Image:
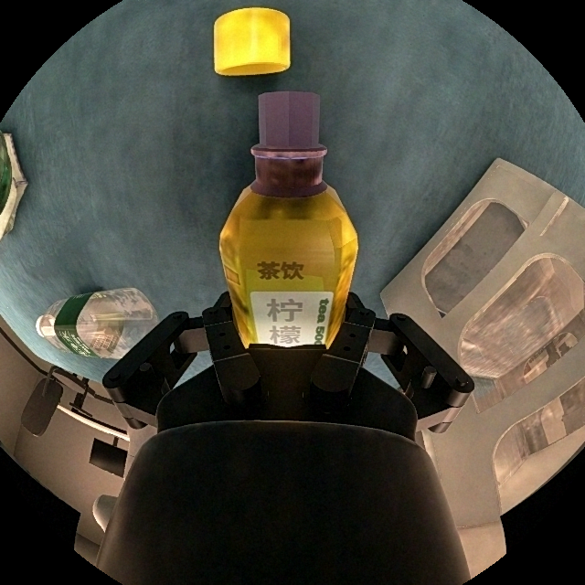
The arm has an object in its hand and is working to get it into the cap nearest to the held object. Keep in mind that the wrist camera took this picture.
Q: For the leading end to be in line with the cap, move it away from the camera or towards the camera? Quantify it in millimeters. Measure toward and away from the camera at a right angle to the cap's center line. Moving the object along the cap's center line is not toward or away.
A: Hard to tell from this view: probably between 1.0 mm away and 11.0 mm away. I'd look again from closer, or from another side.

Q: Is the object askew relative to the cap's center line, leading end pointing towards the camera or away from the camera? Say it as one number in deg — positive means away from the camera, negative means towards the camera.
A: 1

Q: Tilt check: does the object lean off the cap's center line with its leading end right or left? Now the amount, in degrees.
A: 0°
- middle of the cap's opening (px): (252, 69)
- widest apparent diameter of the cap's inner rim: 65 px
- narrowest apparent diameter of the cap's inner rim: 10 px
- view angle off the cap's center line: 79°
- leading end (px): (289, 93)
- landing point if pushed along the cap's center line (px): (289, 67)
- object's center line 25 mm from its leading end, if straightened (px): (289, 150)
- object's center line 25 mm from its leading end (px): (288, 150)
